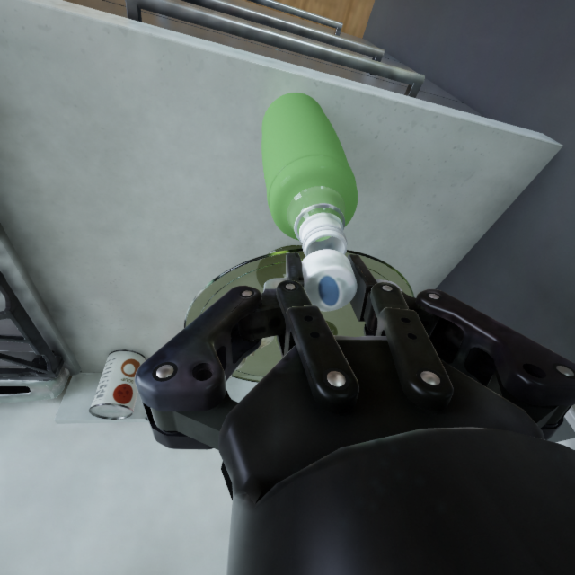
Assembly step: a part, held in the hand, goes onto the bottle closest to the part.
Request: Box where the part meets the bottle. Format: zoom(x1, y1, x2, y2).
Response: zoom(260, 200, 380, 320)
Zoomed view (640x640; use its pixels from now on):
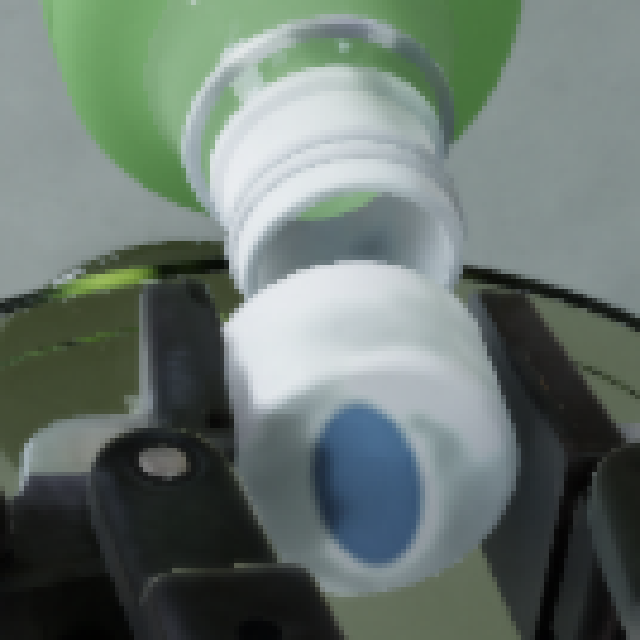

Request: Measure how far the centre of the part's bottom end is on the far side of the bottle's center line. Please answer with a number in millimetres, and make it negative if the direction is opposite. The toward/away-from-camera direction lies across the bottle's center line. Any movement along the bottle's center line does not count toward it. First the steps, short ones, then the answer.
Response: Leading end at (343, 385), bottle at (353, 272)
Gap along the axis ≈ 19.4 mm
Pushed straight on, it lands at (313, 263)
Its miss has a component of 19.3 px closer to the camera
Scale that way ≈ 6.57 px/mm
Offset = 19.3 / 6.57 = 2.9 mm
Answer: -2.9

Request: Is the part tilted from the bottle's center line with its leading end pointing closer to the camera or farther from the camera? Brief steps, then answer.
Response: If it were straight, the part would be seen about 47° from end-on
It's seen about 37° from end-on
Its rear end leans 47 - 37 = 10° closer to the camera, so its leading end points farther from the camera
Answer: Farther

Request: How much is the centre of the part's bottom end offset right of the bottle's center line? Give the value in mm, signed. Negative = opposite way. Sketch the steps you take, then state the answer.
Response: Leading end at (343, 385), bottle at (353, 272)
Gap along the axis ≈ 19.4 mm
Pushed straight on, it lands at (313, 263)
Its miss has a component of 37.4 px left
Scale that way ≈ 8.9 px/mm
Offset = 37.4 / 8.9 = 4.2 mm
Answer: -4.2
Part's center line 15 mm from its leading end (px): (365, 475)
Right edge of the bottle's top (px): (466, 240)
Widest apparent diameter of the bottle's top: 229 px
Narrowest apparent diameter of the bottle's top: 167 px
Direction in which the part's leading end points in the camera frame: [-0.04, -0.62, 0.78]
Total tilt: 10 degrees
